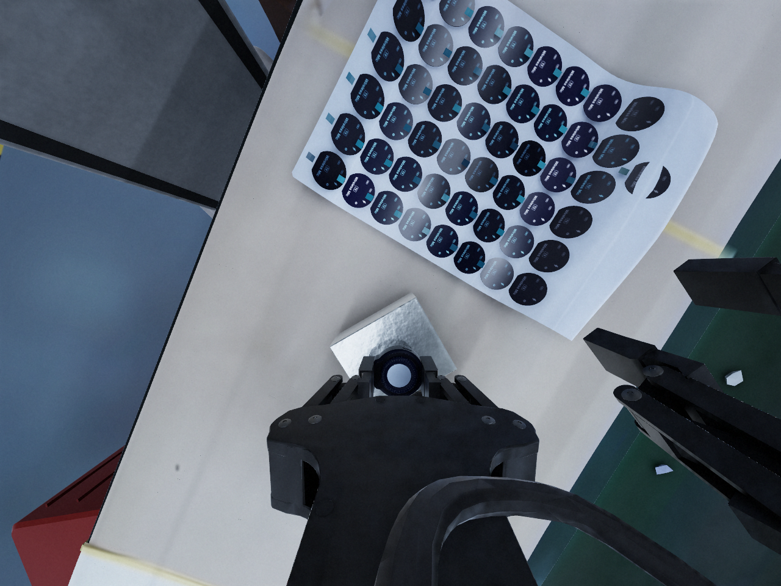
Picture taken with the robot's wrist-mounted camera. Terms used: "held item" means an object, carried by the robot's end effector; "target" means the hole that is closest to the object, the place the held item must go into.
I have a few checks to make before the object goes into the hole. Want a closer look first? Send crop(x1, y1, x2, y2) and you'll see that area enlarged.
crop(330, 300, 430, 400)
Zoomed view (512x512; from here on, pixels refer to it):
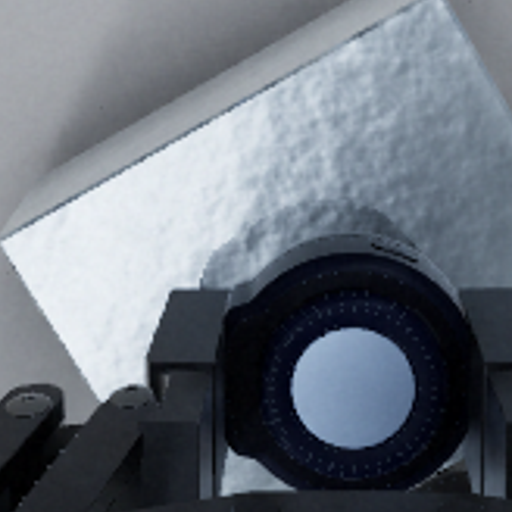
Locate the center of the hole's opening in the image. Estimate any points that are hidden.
[317, 311]
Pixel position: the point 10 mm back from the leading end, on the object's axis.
[344, 381]
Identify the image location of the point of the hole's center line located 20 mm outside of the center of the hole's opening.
[321, 377]
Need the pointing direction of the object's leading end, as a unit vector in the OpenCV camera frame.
[0.00, -0.06, 1.00]
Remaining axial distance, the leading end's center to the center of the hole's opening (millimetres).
19.5 mm
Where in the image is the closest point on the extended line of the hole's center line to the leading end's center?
[321, 375]
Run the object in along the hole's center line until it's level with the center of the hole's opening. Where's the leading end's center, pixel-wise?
[336, 287]
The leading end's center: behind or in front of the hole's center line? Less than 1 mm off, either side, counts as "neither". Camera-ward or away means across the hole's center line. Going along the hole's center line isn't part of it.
in front
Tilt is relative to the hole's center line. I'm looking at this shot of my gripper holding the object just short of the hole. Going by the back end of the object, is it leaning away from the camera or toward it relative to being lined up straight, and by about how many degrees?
Toward the camera, 3°
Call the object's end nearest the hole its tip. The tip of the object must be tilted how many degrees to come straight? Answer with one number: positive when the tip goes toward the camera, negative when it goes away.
+3°
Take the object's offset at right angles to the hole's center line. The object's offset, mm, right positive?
2.9 mm
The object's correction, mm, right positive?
-2.9 mm
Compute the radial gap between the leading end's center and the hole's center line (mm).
4.3 mm
